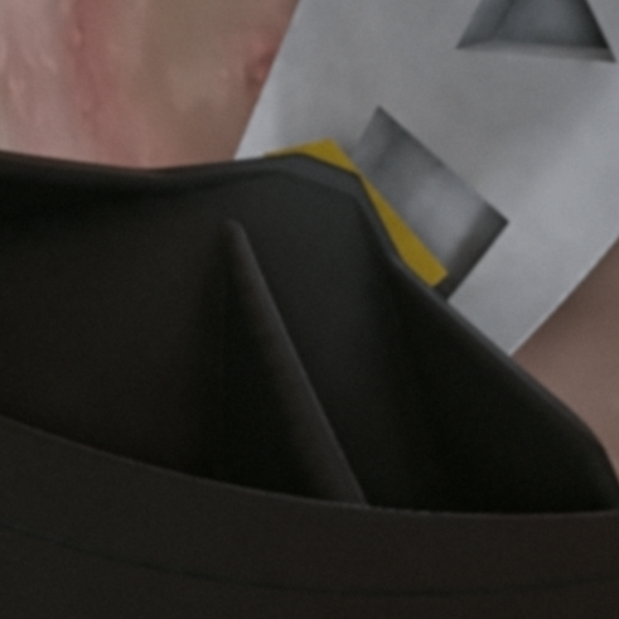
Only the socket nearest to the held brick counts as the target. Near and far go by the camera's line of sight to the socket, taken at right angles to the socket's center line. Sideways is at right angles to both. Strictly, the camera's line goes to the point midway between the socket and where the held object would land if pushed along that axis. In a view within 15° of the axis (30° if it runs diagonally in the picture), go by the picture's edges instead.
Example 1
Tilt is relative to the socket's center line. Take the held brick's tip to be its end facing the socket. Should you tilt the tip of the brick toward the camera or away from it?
toward
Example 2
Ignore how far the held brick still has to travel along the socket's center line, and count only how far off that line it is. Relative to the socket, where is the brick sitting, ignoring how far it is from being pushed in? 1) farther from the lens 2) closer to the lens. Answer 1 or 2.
1
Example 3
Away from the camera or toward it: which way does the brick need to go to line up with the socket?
toward
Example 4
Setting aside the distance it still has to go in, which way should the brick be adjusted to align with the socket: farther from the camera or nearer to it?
Nearer
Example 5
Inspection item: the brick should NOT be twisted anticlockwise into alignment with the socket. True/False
False
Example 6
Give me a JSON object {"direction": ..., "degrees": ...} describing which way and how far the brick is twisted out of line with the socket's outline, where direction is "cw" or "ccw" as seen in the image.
{"direction": "cw", "degrees": 8}
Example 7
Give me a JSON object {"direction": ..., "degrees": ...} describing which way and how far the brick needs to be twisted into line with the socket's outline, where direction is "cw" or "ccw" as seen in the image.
{"direction": "ccw", "degrees": 8}
